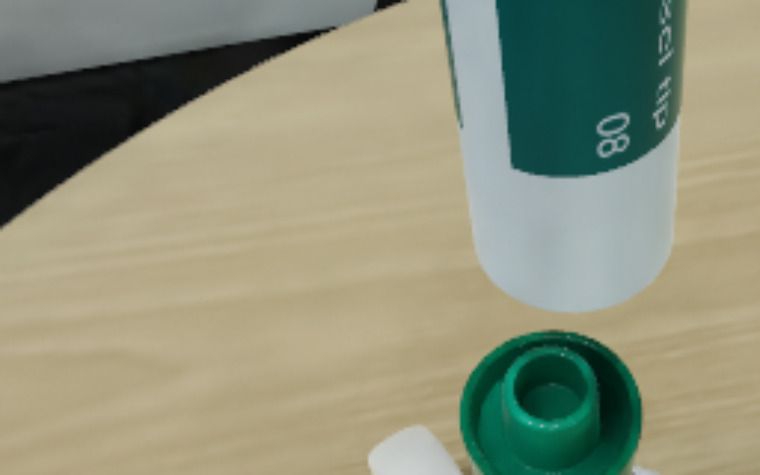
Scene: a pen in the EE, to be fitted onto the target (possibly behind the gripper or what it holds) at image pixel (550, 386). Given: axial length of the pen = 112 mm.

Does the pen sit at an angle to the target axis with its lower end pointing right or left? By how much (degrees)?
Right, 1 degree

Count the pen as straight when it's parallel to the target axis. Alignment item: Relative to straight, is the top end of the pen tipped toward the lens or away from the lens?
The top end is tipped 4° away from the lens.

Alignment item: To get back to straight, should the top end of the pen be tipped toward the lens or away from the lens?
The top end should be tipped 4° toward the lens.

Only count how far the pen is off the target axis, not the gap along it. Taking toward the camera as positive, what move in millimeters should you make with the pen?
8.3 mm

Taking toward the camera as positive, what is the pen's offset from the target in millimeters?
-8.3 mm

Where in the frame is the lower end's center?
(573, 234)

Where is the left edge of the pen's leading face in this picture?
(474, 237)

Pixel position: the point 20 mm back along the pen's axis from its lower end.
(567, 72)

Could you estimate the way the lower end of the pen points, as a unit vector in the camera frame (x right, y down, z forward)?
[0.03, 0.64, 0.77]

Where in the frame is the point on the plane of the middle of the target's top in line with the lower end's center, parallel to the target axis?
(573, 312)

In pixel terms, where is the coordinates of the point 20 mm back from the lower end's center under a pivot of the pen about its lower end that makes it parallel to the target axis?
(573, 84)

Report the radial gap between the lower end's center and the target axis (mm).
8.7 mm
